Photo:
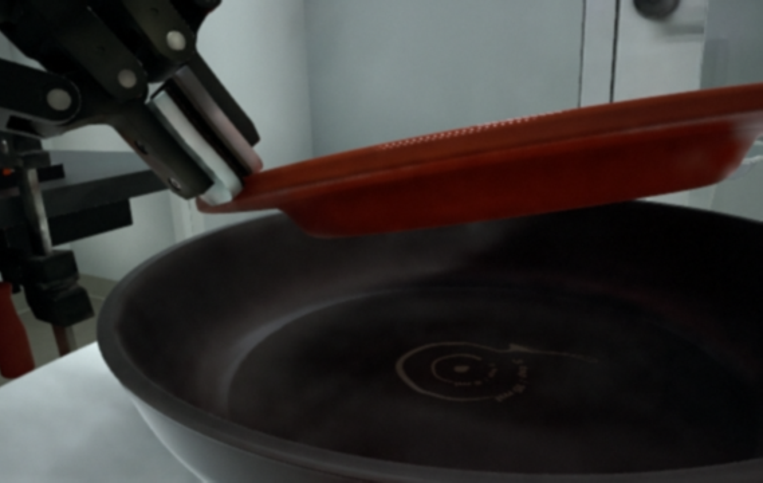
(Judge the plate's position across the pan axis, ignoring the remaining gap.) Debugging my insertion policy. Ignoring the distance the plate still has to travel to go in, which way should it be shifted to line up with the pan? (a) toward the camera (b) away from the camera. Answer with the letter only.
a
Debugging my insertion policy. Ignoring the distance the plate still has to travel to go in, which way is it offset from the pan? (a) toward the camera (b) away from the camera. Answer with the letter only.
b
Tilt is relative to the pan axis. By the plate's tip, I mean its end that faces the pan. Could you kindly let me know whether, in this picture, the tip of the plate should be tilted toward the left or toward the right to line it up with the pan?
The tip should be tilted toward the left.
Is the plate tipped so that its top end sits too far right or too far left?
left
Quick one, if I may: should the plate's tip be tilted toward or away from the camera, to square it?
Away
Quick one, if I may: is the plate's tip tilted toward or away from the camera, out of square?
Toward
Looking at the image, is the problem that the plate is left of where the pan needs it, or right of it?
It's right of it.
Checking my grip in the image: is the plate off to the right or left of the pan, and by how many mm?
Right, 13.2 mm
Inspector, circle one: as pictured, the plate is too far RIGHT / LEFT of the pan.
Right
